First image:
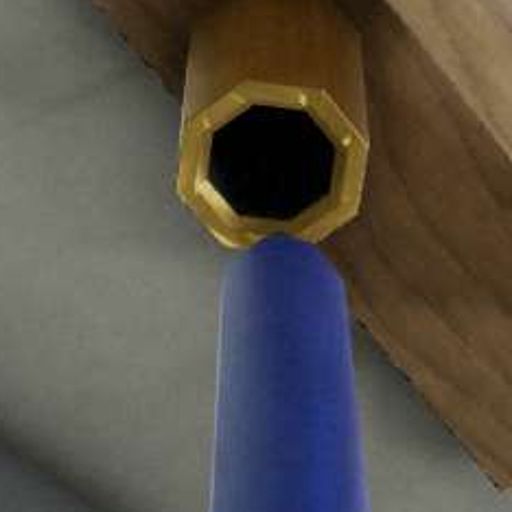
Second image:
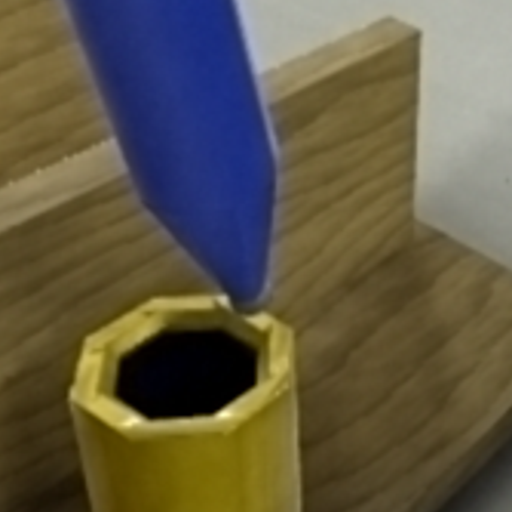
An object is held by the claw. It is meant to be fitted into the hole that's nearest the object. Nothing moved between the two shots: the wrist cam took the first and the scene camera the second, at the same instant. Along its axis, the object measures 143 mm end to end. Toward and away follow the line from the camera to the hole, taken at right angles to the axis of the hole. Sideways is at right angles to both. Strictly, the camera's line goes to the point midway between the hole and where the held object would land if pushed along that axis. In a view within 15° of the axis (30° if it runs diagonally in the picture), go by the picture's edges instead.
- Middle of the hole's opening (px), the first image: (271, 168)
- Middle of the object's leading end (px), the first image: (279, 245)
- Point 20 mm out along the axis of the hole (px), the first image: (271, 270)
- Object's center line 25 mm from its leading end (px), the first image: (282, 335)
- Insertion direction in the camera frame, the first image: [0.02, -0.33, 0.94]
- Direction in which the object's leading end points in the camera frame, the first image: [0.01, -0.16, 0.99]
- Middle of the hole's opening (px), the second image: (186, 361)
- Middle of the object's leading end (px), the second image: (254, 311)
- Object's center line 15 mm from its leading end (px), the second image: (209, 172)
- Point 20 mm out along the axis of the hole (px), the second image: (165, 169)
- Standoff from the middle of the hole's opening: 4.1 mm
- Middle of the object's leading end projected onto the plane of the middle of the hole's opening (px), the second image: (256, 346)
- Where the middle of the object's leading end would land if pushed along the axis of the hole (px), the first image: (279, 225)
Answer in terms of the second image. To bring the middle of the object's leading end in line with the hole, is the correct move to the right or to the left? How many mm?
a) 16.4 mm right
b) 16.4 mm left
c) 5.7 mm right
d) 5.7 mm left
d
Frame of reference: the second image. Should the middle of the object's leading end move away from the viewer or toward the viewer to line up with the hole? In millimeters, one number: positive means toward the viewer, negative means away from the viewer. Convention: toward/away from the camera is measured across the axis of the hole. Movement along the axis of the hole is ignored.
0.9
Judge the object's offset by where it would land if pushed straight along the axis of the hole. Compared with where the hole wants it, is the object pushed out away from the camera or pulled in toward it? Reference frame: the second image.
Pushed out
